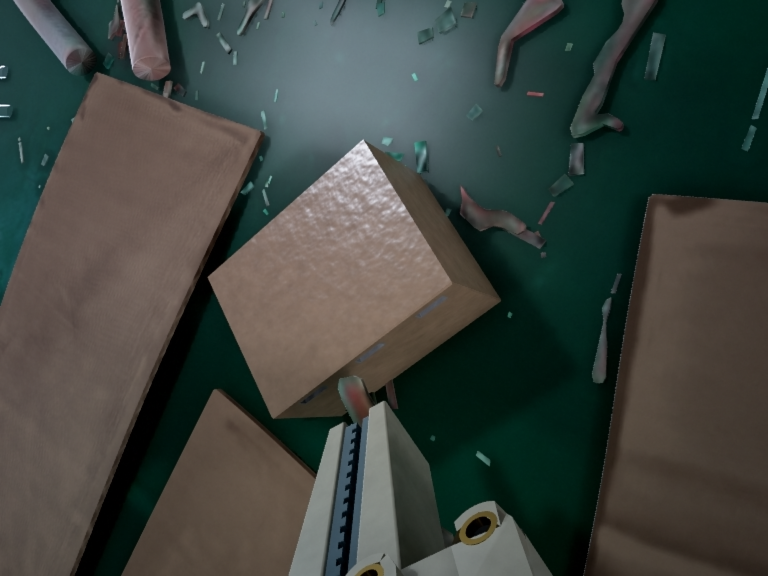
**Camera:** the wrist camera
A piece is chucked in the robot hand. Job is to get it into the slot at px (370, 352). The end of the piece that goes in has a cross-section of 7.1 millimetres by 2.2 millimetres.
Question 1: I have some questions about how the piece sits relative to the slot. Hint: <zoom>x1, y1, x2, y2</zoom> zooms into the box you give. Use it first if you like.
<zoom>300, 300, 440, 440</zoom>
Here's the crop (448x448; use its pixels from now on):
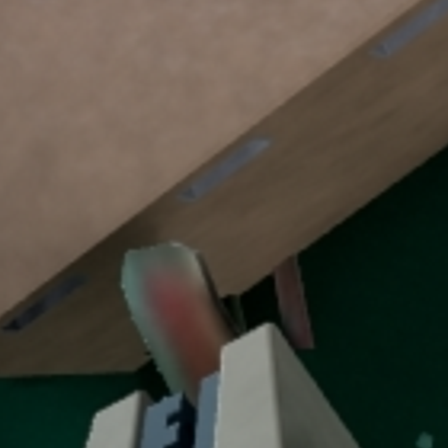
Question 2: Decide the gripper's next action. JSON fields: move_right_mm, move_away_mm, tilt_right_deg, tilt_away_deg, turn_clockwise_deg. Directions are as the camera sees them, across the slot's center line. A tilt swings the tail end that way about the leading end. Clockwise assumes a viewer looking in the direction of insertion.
{"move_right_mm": 8.4, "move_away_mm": 3.2, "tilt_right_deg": -1, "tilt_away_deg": -8, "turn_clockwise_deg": -10}
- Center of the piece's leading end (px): [142, 244]
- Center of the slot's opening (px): [224, 169]
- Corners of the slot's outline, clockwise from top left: [178, 196], [252, 140], [271, 142], [197, 197]
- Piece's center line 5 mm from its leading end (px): [173, 300]
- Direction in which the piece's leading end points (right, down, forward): [-0.49, -0.84, 0.25]
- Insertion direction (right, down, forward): [-0.46, -0.80, 0.38]
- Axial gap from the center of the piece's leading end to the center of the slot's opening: 0.33 cm
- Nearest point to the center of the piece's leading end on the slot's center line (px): [243, 204]
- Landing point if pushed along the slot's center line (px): [124, 208]
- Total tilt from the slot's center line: 8.1°
